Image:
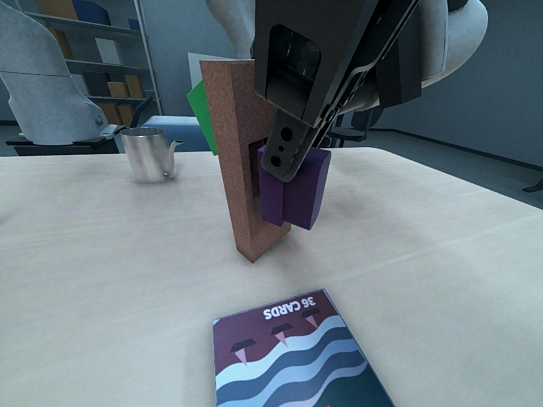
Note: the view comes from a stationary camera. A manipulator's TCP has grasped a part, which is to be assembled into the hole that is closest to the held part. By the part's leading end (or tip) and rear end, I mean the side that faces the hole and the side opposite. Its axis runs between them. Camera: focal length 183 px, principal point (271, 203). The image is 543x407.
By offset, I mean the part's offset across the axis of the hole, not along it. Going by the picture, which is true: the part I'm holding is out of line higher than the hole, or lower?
lower
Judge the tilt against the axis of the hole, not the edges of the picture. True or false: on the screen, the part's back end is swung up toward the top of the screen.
True
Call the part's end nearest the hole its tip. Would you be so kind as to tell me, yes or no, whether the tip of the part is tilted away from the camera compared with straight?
No
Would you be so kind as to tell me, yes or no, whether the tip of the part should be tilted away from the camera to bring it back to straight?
Yes
